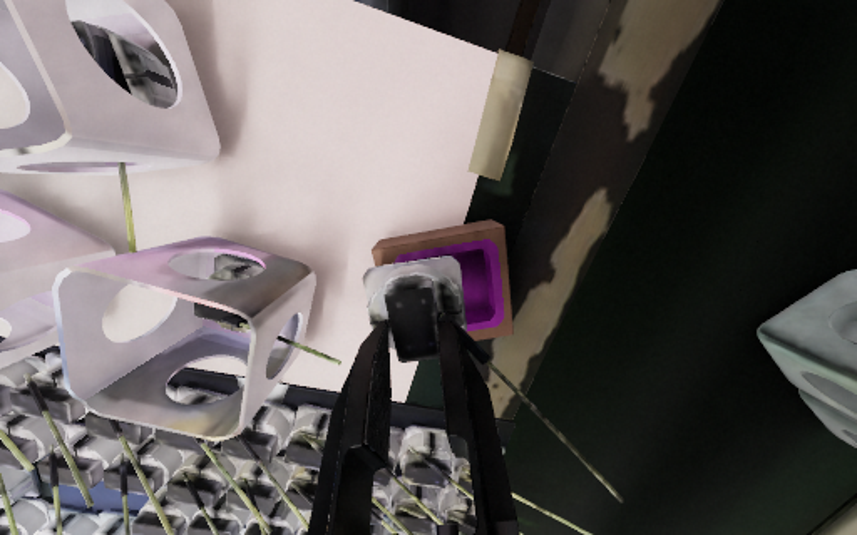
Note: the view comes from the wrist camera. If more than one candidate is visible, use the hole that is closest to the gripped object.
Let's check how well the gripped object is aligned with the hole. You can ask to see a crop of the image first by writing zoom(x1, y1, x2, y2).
zoom(270, 210, 530, 470)
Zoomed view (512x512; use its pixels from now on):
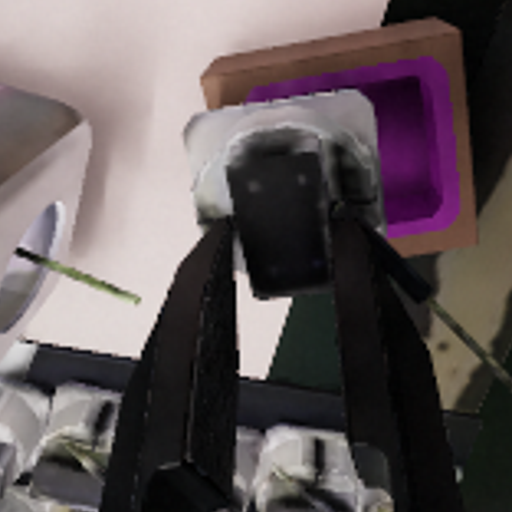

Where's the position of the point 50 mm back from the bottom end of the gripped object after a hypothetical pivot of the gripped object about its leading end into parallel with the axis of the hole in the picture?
x=279, y=301

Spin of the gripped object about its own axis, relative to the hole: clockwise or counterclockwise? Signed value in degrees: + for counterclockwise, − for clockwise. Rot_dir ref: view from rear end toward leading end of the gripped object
-2

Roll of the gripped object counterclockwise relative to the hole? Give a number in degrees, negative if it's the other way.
-2

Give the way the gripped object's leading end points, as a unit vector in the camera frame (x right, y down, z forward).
[-0.01, -0.30, 0.95]

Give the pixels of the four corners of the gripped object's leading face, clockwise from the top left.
x=179, y=112, x=370, y=84, x=388, y=242, x=216, y=265

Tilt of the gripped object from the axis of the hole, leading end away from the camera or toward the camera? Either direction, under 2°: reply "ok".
ok

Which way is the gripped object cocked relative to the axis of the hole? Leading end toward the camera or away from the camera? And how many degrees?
Away, 1°

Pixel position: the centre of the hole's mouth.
x=355, y=161

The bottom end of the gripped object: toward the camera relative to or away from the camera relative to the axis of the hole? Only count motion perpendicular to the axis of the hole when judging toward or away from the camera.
Toward

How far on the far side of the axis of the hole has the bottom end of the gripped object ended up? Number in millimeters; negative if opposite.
-3.6

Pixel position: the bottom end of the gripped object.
x=288, y=180

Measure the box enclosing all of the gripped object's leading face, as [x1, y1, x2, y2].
[179, 84, 388, 265]

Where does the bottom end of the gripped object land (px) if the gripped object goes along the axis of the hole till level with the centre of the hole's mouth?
x=290, y=155

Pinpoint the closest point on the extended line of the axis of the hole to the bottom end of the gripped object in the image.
x=361, y=186

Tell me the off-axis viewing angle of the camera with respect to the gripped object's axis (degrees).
25°
